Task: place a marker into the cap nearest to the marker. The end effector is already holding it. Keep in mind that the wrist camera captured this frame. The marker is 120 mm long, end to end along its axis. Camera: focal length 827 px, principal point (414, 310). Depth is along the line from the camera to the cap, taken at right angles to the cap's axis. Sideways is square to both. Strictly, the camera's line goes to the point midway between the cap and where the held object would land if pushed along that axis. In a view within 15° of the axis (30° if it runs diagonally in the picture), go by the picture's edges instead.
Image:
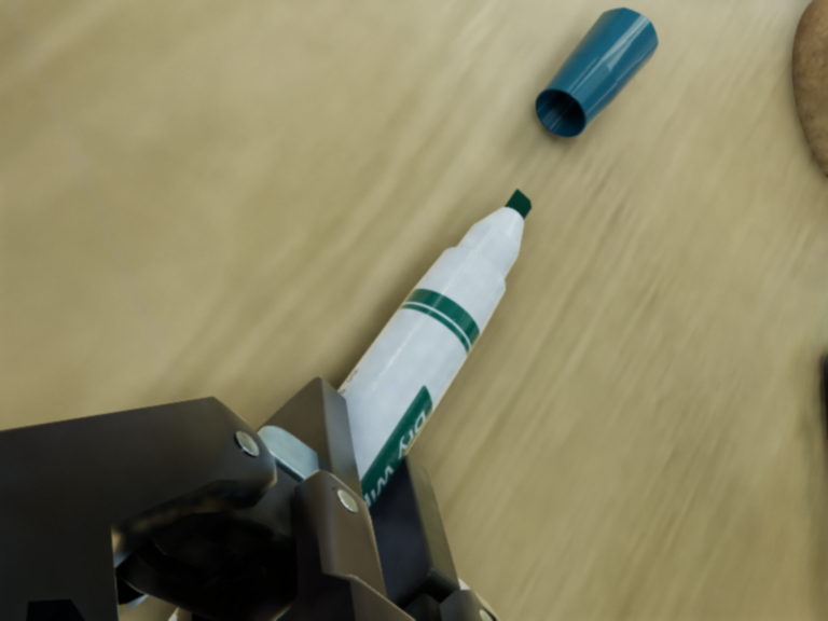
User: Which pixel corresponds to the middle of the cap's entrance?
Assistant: (560, 113)
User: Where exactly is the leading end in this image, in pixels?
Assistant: (523, 193)
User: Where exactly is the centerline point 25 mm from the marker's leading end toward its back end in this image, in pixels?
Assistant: (469, 272)
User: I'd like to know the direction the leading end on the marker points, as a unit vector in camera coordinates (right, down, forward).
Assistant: [0.52, -0.74, 0.42]
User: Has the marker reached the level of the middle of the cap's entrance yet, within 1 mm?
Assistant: No
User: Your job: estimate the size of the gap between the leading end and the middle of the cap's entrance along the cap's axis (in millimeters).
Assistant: 25.3
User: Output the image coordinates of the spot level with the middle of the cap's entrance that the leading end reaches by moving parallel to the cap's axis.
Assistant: (576, 129)
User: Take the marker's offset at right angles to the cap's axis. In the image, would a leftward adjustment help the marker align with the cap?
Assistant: Yes
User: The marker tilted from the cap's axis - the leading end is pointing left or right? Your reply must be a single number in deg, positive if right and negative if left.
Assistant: -4
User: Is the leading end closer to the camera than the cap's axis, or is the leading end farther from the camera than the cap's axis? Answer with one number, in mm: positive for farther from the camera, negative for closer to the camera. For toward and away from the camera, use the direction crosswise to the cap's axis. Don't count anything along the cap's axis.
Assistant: 0.4
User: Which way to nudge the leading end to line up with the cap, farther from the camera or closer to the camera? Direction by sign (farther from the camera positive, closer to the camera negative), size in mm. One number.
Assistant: -0.4
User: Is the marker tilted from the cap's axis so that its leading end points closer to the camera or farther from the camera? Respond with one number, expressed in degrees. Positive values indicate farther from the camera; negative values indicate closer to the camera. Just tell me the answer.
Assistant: -3
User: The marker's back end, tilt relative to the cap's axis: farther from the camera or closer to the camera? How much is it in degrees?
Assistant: 3° farther
